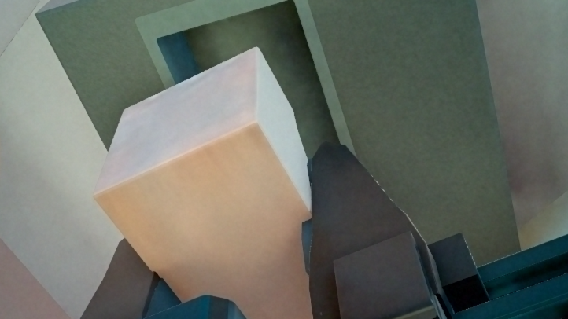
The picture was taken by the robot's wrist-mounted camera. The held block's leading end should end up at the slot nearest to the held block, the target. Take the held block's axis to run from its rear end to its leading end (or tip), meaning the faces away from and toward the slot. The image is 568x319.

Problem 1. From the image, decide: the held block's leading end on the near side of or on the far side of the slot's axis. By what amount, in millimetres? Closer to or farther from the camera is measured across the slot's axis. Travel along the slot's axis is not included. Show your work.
Leading end at (262, 195), slot at (270, 144)
Gap along the axis ≈ 16.2 mm
Pushed straight in, it lands at (269, 154)
Its miss has a component of 10.3 px to the far side
Scale that way ≈ 3.74 px/mm
Offset = 10.3 / 3.74 = 2.8 mm
=> far side, 2.8 mm
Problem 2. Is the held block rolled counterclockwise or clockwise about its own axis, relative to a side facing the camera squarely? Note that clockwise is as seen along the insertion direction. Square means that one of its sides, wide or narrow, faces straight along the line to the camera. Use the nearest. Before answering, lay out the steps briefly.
Across its leading end, its midline runs from (201, 221) to (325, 168)
Square to the camera, that would run from (192, 196) to (331, 194)
So it's rolled about 27° counterclockwise
=> counterclockwise
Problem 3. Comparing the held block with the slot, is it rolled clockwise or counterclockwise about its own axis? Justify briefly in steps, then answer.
Across its leading end, its midline runs from (201, 221) to (325, 168)
Matched to the slot, that would run from (197, 214) to (328, 176)
So it's rolled about 8° counterclockwise
=> counterclockwise
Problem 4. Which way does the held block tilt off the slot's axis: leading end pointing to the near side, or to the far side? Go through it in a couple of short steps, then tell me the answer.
Leading end at (262, 195)
20 mm back along its center line: (262, 257)
If it were straight, that would be at (250, 257)
The difference has a component of 2.2 px to the near side
At about 4.16 px/mm, that's 2.2 / 4.16 = 0.5 mm
Its rear end leans asin(0.5 / 20) = 1° that way, so its leading end points to the far side
=> far side
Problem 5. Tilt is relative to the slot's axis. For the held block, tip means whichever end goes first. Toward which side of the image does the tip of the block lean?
Left
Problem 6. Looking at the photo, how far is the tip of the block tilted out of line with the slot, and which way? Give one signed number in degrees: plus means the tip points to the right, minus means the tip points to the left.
-6°
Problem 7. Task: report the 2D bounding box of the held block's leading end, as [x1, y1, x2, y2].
[122, 44, 380, 312]
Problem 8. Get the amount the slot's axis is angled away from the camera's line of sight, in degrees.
31°
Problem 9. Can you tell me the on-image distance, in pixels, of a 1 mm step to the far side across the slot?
3.8
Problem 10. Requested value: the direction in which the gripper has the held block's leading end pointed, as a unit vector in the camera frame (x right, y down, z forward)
[-0.04, -0.54, 0.84]
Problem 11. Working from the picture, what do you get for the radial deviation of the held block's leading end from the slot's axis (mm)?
2.8 mm
